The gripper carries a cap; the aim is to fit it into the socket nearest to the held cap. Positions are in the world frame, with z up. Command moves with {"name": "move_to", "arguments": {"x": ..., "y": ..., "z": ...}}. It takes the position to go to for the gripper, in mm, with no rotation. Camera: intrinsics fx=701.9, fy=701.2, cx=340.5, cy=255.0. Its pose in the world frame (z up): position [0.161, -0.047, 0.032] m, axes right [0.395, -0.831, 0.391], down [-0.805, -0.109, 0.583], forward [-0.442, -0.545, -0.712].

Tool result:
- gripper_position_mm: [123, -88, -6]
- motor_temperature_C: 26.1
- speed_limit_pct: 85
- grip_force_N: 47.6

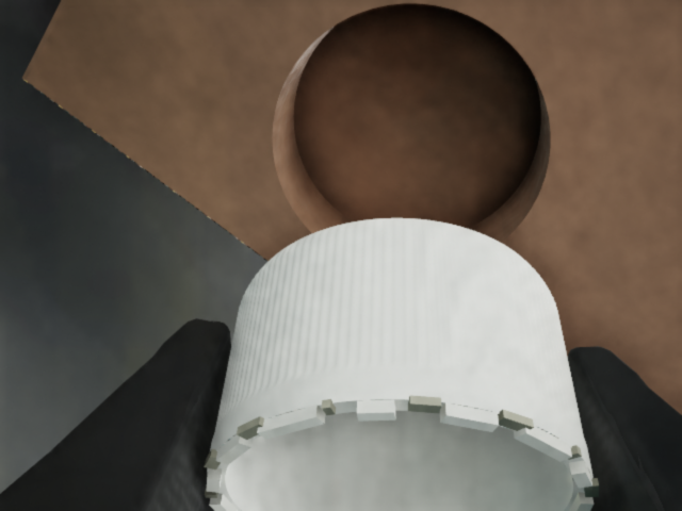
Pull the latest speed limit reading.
85%

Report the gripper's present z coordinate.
-6

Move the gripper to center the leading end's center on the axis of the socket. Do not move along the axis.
{"name": "move_to", "arguments": {"x": 133, "y": -84, "z": -9}}
